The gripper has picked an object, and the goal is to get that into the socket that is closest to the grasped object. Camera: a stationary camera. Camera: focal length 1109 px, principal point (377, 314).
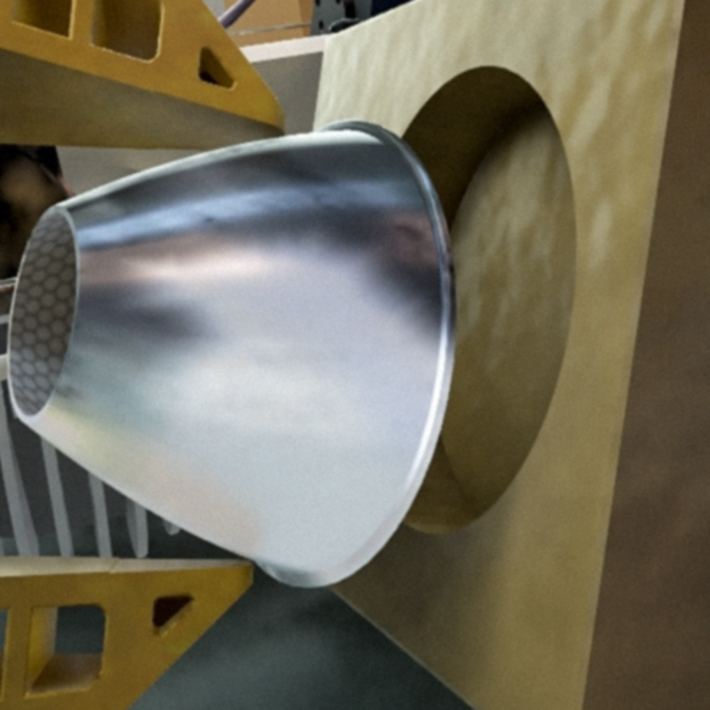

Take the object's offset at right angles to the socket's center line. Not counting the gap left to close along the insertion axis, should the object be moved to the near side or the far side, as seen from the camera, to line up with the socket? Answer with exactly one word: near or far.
near
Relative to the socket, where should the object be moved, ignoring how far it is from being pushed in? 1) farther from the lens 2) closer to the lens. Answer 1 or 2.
2
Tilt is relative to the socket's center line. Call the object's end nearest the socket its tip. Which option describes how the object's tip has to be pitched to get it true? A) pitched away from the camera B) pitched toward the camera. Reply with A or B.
B
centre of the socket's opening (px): (442, 298)
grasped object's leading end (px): (314, 349)
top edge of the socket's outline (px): (471, 68)
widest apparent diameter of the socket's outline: 470 px
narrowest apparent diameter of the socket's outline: 218 px
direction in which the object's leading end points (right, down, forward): [0.83, 0.13, 0.55]
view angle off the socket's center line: 63 degrees
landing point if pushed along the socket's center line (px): (414, 360)
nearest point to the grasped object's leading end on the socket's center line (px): (339, 283)
